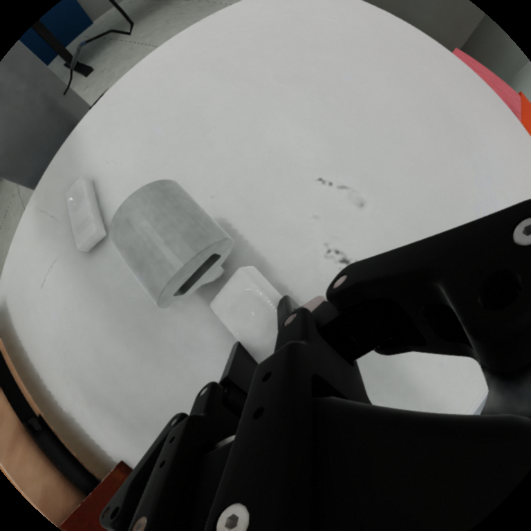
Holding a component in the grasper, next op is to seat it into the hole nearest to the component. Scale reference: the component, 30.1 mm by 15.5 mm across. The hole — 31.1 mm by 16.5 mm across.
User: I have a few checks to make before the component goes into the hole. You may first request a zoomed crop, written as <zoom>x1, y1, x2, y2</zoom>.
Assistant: <zoom>130, 180, 310, 360</zoom>
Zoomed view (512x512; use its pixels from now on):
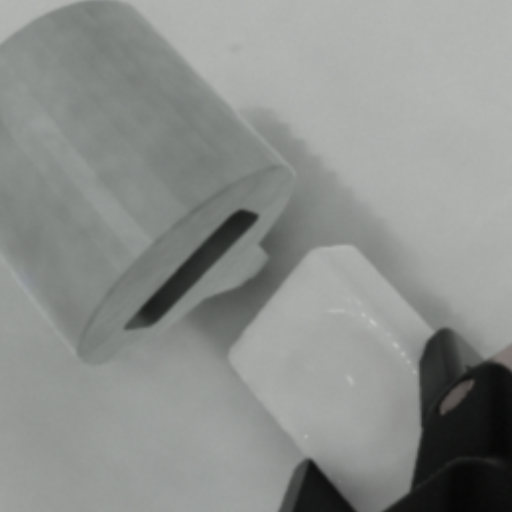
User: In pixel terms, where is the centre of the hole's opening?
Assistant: [192, 271]
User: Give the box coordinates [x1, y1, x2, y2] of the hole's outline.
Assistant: [117, 206, 262, 332]
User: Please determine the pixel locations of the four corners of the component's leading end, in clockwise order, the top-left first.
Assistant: [309, 241], [350, 240], [264, 342], [219, 354]
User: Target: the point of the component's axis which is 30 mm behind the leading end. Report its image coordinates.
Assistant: [391, 419]
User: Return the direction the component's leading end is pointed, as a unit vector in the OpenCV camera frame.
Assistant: [-0.66, -0.70, 0.29]
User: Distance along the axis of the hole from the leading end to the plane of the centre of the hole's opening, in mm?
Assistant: 14.4 mm
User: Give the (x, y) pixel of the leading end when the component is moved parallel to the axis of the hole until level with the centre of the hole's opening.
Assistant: [233, 241]
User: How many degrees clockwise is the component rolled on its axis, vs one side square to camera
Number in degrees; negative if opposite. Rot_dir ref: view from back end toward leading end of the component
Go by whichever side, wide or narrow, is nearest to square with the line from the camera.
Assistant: -29
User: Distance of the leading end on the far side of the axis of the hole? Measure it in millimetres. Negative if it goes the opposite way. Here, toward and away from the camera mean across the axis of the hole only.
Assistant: 4.6
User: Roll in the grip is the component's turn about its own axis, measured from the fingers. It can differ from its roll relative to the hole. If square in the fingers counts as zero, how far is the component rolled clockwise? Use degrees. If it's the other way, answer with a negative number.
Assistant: -12
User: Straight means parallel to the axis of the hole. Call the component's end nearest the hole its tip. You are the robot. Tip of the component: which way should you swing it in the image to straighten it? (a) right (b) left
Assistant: b
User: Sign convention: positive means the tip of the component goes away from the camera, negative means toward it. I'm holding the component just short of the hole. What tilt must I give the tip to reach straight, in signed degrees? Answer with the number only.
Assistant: -12
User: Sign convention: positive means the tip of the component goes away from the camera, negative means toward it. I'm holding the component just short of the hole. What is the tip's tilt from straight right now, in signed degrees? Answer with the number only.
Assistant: 12
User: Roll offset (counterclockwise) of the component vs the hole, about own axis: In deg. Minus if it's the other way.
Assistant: 19
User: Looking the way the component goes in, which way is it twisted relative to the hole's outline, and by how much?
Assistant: Counterclockwise, 19°
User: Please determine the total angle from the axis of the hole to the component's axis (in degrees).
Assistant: 13°
